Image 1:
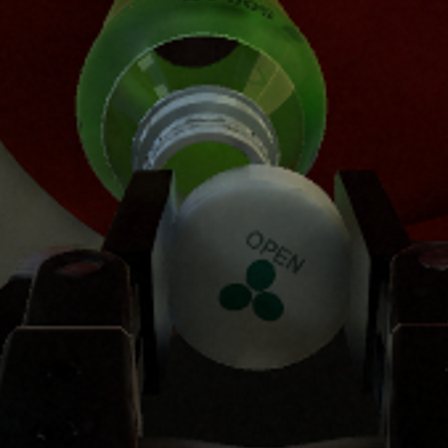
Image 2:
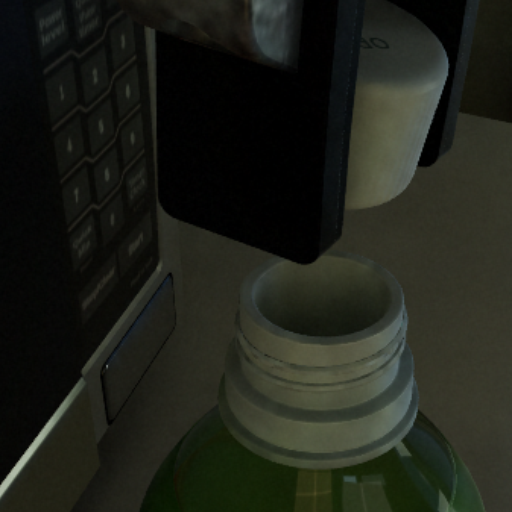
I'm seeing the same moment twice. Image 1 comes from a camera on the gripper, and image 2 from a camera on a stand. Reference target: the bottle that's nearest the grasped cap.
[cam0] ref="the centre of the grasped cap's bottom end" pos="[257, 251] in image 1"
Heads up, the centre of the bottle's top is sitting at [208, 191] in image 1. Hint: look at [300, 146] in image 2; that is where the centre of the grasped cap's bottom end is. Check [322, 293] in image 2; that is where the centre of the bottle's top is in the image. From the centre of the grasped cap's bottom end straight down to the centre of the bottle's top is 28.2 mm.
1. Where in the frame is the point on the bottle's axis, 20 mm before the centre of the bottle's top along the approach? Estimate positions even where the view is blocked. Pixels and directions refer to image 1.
[212, 233]

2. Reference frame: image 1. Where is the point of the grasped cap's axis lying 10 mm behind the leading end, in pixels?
[258, 267]

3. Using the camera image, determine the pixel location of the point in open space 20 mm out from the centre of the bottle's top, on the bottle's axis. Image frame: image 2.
[325, 177]

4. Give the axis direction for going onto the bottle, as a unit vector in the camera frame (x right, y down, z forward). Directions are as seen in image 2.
[-0.08, 0.77, 0.63]

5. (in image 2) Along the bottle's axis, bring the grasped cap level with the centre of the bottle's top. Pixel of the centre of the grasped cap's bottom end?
[298, 318]

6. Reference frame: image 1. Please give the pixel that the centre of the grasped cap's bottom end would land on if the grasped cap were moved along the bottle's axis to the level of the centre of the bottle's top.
[245, 190]

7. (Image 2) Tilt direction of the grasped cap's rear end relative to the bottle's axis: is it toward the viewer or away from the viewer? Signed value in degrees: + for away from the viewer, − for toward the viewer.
-1.7

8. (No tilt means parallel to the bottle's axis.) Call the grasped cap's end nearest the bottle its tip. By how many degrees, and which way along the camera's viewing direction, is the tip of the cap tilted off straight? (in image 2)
1.7° away from the camera

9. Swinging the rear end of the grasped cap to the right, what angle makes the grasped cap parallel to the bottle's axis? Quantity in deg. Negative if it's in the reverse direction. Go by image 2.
-12.6

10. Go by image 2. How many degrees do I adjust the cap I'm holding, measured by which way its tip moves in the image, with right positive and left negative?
12.6°

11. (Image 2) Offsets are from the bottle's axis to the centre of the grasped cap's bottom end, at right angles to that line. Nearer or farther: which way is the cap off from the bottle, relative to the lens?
Nearer

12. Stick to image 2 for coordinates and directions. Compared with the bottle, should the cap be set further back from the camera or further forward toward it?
Further back
